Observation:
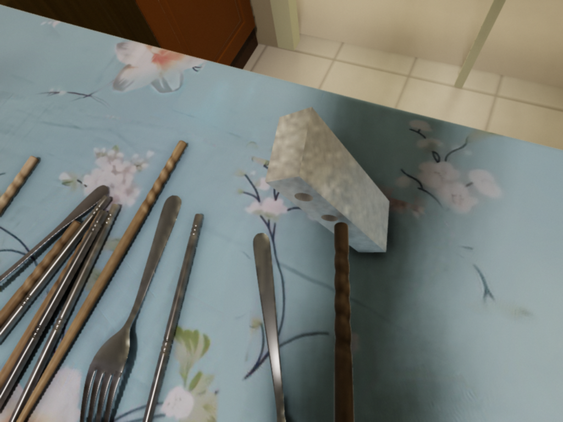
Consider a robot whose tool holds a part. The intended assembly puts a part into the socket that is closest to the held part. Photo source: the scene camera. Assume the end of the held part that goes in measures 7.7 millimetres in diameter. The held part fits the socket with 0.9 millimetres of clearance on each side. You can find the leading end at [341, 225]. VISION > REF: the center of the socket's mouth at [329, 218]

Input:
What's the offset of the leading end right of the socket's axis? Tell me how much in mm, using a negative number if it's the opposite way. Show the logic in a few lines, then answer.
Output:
Leading end at [341, 225], socket at [329, 218]
Gap along the axis ≈ 3.6 mm
Pushed straight in, it lands at [341, 219]
Its miss has a component of 12.3 px right
Scale that way ≈ 1.79 px/mm
Offset = 12.3 / 1.79 = 6.9 mm
=> 6.9
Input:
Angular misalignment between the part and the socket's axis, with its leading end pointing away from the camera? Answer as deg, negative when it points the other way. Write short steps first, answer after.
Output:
If it were straight, the part would be seen about 69° from end-on
It's seen about 58° from end-on
Its tail end leans 69 - 58 = 11° closer to the camera, so its leading end points farther from the camera
=> 11
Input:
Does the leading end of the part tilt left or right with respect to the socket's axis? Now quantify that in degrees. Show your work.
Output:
Leading end at [341, 225]
50 mm back along its center line: [342, 314]
If it were straight, that would be at [329, 317]
The difference has a component of 11.3 px right
At about 2.1 px/mm, that's 11.3 / 2.1 = 5.4 mm
Its tail end leans asin(5.4 / 50) = 6° that way, so its leading end points left
=> left, 6°
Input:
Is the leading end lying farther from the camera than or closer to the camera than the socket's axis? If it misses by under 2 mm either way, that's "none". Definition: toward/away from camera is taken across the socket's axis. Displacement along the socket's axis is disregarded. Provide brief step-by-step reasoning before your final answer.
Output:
Leading end at [341, 225], socket at [329, 218]
Gap along the axis ≈ 3.6 mm
Pushed straight in, it lands at [341, 219]
Its miss has a component of 0.5 px closer to the camera
Scale that way ≈ 0.65 px/mm
Offset = 0.5 / 0.65 = 0.8 mm
=> none
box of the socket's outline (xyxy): [321, 214, 338, 221]
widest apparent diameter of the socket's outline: 17 px
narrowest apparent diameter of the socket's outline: 6 px
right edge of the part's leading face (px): [348, 225]
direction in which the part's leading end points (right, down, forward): [0.09, -0.82, 0.56]
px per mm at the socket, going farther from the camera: 0.7
